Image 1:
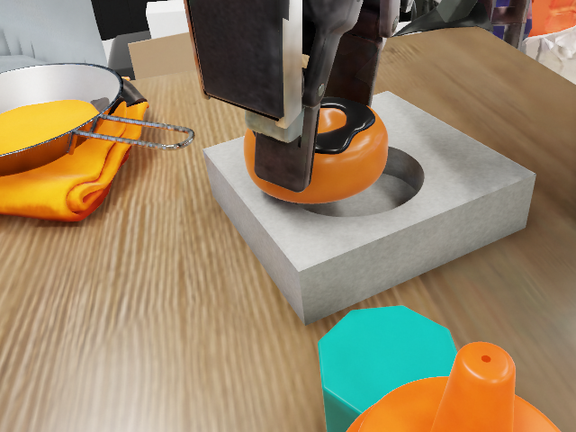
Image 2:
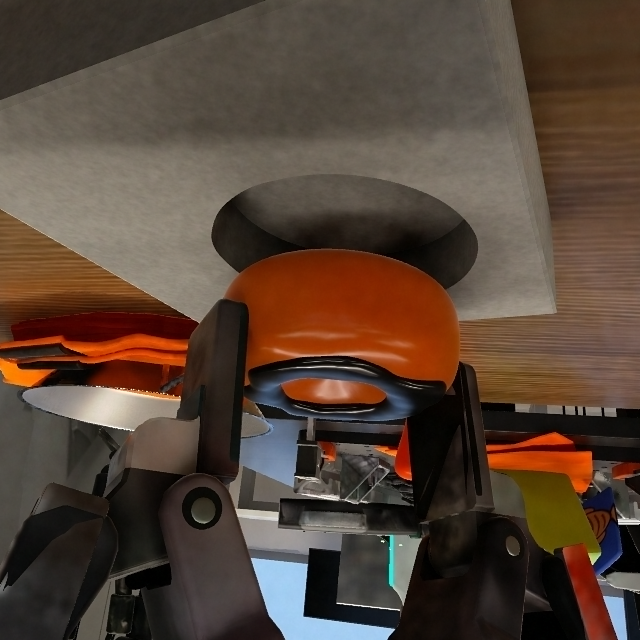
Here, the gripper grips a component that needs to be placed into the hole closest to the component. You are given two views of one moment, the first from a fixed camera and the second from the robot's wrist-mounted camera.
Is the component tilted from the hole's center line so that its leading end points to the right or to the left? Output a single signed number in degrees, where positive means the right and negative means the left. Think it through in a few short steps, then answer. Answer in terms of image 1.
Leading end at (316,170)
10 mm back along its center line: (315,151)
If it were straight, that would be at (314,151)
The difference has a component of 0.7 px to the right
At about 2.32 px/mm, that's 0.7 / 2.32 = 0.3 mm
Its back end leans asin(0.3 / 10) = 2° that way, so its leading end points to the left
So: -2
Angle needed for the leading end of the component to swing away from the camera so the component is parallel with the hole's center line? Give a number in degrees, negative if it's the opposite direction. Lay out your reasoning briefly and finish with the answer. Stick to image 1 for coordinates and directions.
Leading end at (316,170)
10 mm back along its center line: (315,151)
If it were straight, that would be at (314,151)
The difference has a component of 0.1 px nearer to the camera
At about 1.16 px/mm, that's 0.1 / 1.16 = 0.1 mm
Its back end leans asin(0.1 / 10) = 1° that way, so its leading end points further from the camera
So: -1
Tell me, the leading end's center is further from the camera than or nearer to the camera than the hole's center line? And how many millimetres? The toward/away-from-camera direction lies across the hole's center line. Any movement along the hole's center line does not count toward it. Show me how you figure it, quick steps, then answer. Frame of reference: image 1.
Image 1: leading end at (316,170), hole at (352,176)
Image 2: leading end at (340,298), hole at (343,254)
Let g be the gap along the axis, d the offset away from image 1's camera, and s the offset to the right in image 1
s ≈ -15.6 mm
In image 1 it looks 3.1 mm out along the axis: 0.84 g + 0.54 d + 0.02 s = 3.1
In image 2 it looks 0.0 mm across the axis (right is positive): -1.0 d + 0.05 s = 0.0
Solving: g = 4.6 mm, d = -0.8 mm
So: 0.8 mm nearer
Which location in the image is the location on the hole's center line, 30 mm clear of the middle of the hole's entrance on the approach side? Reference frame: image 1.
(349,115)
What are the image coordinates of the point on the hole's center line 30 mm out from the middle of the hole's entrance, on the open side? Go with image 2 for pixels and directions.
(333,378)
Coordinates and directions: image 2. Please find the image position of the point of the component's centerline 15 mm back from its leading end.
(336,353)
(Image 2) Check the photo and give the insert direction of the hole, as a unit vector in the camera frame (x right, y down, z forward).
[0.09, -0.93, 0.35]
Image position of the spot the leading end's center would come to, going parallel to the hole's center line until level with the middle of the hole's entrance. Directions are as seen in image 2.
(341,282)
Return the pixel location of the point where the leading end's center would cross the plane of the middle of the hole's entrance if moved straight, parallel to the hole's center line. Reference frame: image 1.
(317,179)
